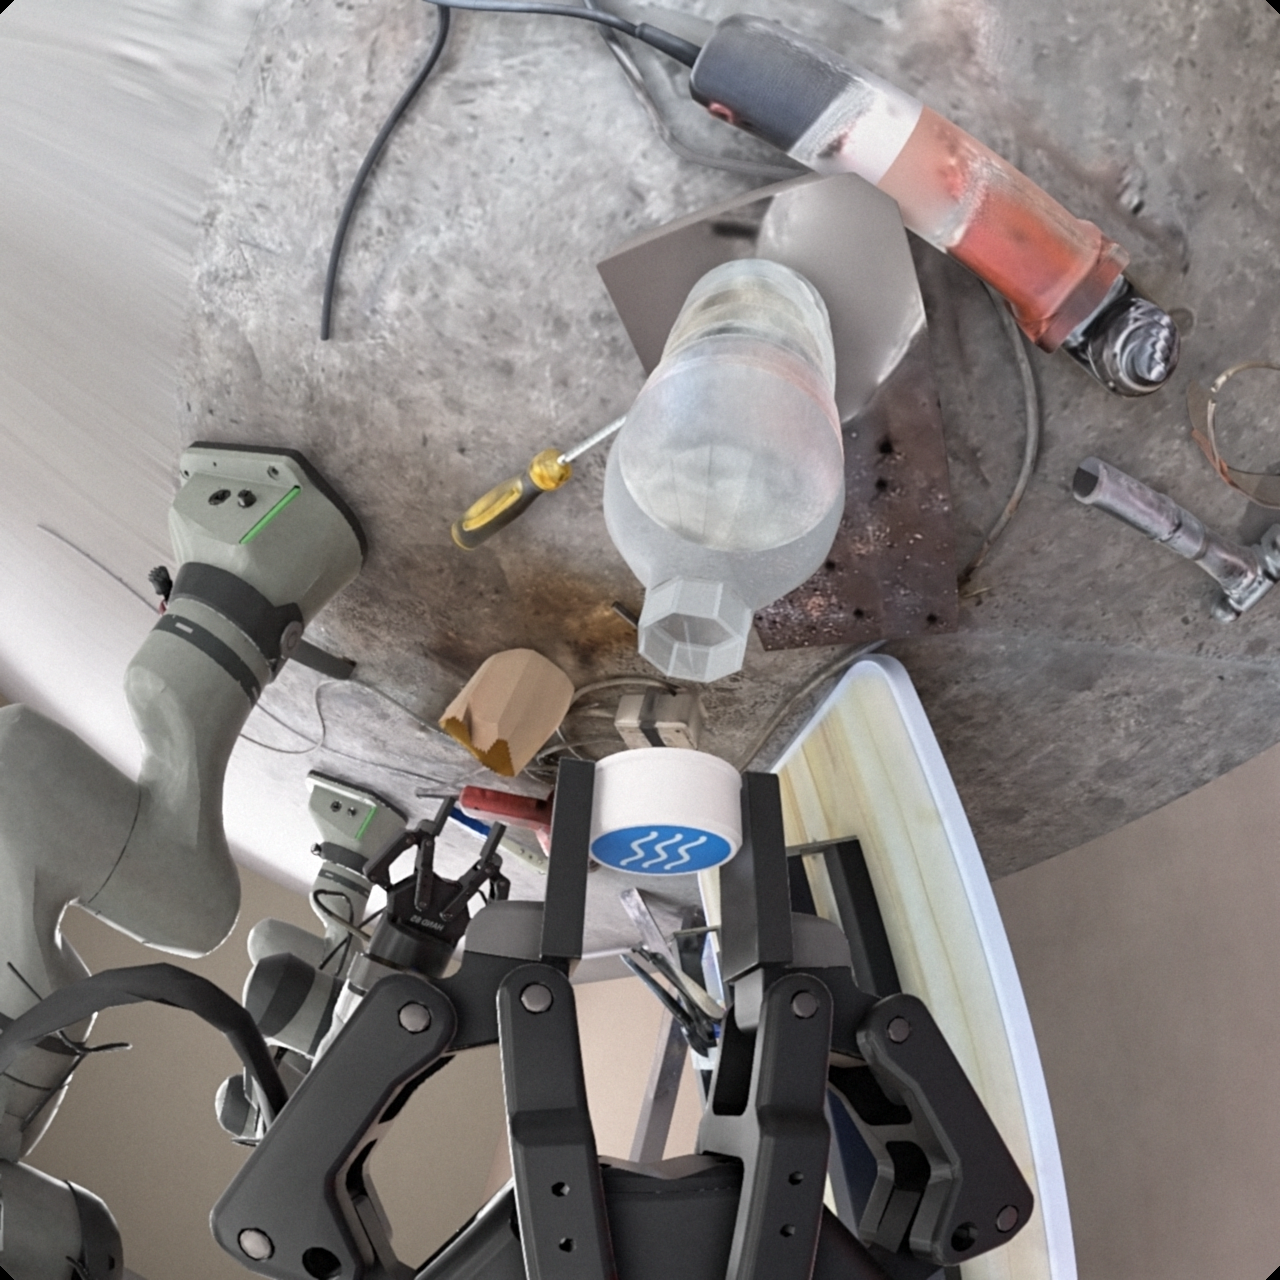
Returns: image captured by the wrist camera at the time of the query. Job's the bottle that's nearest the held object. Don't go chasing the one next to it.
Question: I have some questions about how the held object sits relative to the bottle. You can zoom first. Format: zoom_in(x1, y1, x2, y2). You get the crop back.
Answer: zoom_in(490, 540, 860, 910)
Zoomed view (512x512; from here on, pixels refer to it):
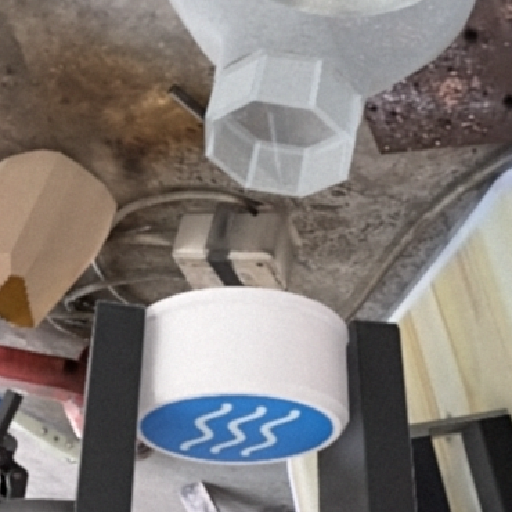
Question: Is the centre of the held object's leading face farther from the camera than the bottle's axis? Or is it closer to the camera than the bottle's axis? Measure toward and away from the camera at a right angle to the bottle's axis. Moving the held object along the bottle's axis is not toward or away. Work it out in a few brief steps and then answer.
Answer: Leading end at (238, 342), bottle at (277, 148)
Gap along the axis ≈ 34.3 mm
Pushed straight on, it lands at (277, 160)
Its miss has a component of 12.0 px farther from the camera
Scale that way ≈ 3.79 px/mm
Offset = 12.0 / 3.79 = 3.2 mm
=> Farther
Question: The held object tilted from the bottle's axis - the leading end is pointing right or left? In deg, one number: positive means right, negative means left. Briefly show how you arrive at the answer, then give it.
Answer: Leading end at (238, 342)
10 mm back along its center line: (237, 405)
If it were straight, that would be at (224, 404)
The difference has a component of 13.2 px right
At about 7.19 px/mm, that's 13.2 / 7.19 = 1.8 mm
Its rear end leans asin(1.8 / 10) = 10° that way, so its leading end points left
=> -10
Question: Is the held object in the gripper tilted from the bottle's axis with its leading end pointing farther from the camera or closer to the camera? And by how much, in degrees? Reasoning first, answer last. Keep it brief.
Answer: If it were straight, the held object would be seen about 64° from end-on
It's seen about 63° from end-on
Its rear end leans 64 - 63 = 1° closer to the camera, so its leading end points farther from the camera
=> 1° farther
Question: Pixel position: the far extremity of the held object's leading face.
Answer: (228, 385)
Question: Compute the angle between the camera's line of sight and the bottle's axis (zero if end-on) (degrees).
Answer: 51
